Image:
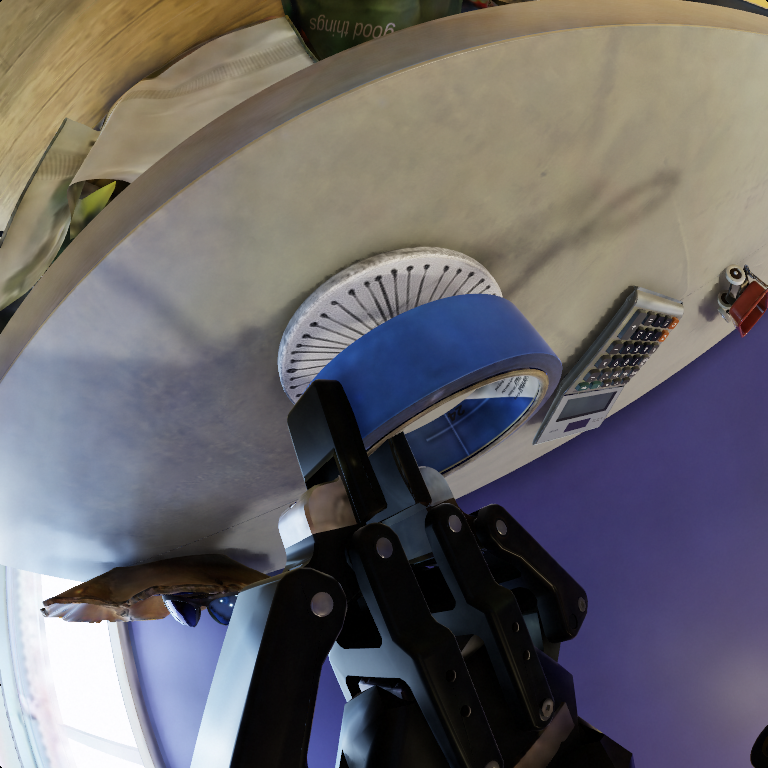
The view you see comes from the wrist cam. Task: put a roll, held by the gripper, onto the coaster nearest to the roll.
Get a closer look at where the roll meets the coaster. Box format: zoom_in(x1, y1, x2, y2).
zoom_in(120, 60, 560, 500)
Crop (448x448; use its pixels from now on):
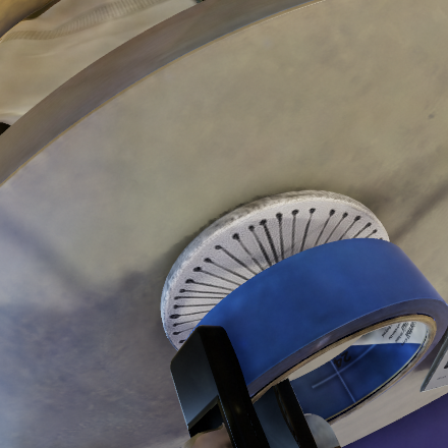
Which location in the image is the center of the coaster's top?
(284, 302)
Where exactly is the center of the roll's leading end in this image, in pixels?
(304, 333)
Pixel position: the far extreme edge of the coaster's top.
(309, 353)
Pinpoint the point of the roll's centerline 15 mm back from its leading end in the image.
(323, 367)
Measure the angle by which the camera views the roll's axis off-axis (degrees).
65°
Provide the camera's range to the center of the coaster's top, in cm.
16.2 cm
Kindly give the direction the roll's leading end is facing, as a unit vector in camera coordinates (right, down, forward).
[-0.41, -0.78, 0.47]
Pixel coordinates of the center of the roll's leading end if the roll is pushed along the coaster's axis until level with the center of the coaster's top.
(281, 285)
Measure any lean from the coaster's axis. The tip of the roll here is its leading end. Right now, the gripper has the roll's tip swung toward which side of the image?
Left
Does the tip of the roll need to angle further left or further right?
Further right
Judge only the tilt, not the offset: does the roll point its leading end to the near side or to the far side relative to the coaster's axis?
near side
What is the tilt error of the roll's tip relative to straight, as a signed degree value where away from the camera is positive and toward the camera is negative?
-5°
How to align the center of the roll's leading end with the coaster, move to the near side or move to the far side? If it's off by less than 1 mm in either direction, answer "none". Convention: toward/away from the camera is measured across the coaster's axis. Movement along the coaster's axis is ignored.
far side
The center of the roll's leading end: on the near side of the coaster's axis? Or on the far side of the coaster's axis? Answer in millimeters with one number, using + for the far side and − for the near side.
-11.4
